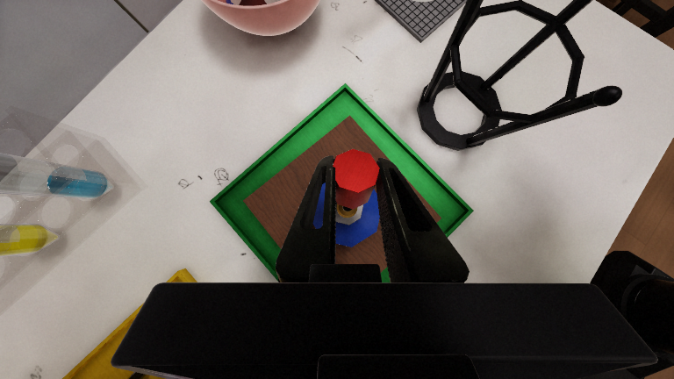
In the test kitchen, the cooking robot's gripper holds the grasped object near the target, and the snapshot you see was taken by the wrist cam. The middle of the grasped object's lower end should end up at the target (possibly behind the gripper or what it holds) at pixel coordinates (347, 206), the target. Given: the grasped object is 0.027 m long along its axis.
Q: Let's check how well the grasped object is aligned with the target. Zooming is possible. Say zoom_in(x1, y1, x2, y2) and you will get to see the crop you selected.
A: zoom_in(300, 150, 400, 250)
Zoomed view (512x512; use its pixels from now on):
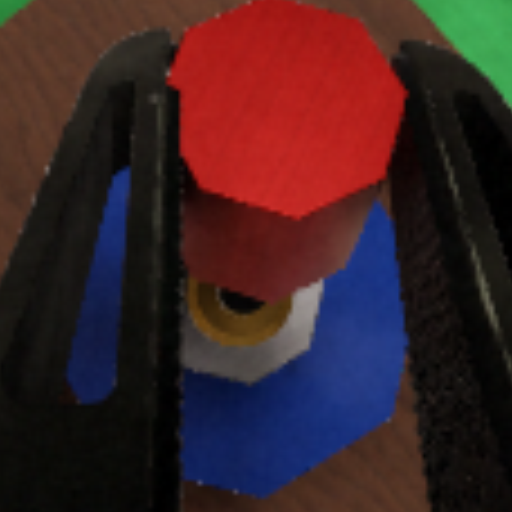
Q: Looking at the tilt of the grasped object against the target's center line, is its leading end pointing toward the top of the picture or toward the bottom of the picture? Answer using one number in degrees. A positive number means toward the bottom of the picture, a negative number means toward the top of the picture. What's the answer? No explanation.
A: 16
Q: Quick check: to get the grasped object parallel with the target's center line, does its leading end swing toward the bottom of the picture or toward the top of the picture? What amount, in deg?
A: 16° up
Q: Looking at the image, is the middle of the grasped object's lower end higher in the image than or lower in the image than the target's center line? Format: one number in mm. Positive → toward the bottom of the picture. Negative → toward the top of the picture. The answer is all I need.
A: -10
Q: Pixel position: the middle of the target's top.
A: (244, 289)
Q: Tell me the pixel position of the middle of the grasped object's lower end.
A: (261, 203)
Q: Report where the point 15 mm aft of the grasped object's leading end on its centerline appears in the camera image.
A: (272, 151)
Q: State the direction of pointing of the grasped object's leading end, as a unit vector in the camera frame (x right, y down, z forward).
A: [-0.02, 0.39, 0.92]
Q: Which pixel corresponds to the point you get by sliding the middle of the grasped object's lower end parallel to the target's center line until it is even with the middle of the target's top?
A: (252, 221)
